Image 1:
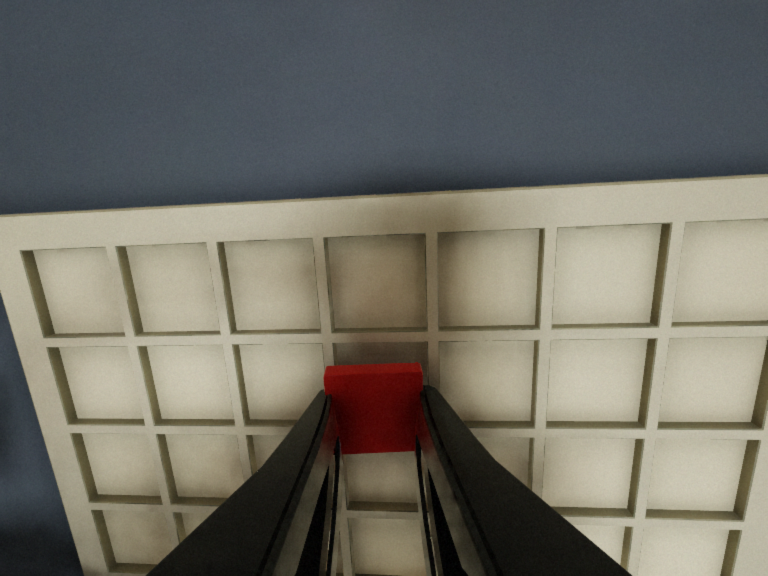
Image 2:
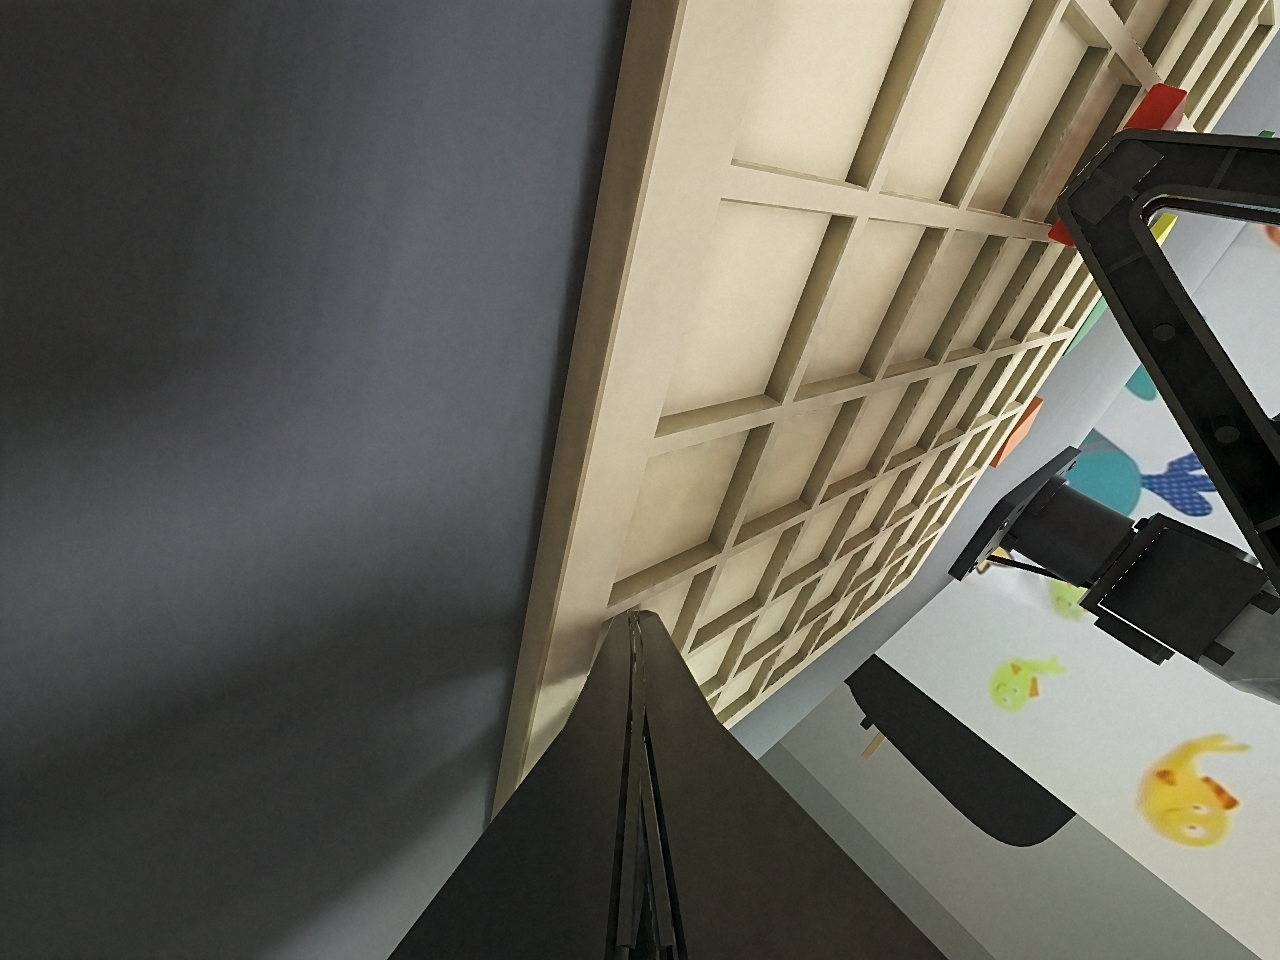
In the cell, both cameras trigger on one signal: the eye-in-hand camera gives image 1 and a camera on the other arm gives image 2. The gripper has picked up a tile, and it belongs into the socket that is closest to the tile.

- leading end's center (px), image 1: (374, 403)
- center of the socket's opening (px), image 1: (381, 386)
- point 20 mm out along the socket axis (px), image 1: (374, 428)
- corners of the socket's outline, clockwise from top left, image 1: (333, 343), (427, 342), (429, 427), (339, 426)
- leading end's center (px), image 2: (1101, 172)
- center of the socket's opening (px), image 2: (1082, 152)
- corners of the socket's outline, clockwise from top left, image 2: (1115, 52), (1141, 86), (1058, 227), (1022, 220)
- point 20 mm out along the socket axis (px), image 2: (1203, 178)
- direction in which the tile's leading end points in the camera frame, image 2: [-0.70, -0.59, 0.40]
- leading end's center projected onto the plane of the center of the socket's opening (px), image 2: (1072, 165)
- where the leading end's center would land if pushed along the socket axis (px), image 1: (376, 393)
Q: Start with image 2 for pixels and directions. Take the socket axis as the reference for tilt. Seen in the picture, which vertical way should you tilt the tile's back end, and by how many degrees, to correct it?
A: Up, 6°
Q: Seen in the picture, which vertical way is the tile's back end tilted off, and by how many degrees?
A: Down, 6°
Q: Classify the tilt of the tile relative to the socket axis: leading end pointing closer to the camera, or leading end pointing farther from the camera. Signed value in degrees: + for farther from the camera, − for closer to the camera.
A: -6
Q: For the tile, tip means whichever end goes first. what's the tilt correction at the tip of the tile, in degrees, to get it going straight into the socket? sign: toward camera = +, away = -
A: -6°
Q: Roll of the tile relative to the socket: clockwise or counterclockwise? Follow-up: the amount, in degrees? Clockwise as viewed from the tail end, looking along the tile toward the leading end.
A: clockwise, 2°
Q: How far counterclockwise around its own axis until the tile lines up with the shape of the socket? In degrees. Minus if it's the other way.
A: +2
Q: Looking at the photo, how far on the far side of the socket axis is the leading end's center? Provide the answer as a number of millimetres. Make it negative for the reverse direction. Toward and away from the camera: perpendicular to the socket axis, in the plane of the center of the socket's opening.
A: -1.9
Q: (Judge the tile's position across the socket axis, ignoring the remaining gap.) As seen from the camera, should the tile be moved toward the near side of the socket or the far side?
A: far
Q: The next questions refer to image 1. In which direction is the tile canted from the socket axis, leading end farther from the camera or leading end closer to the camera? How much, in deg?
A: closer, 4°
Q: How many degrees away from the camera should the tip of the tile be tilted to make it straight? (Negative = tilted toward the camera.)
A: 4°
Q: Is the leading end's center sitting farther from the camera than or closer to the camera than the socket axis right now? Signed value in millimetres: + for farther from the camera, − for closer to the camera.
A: +2.8
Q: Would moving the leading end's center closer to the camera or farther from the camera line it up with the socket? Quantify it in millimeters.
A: closer, 2.8 mm
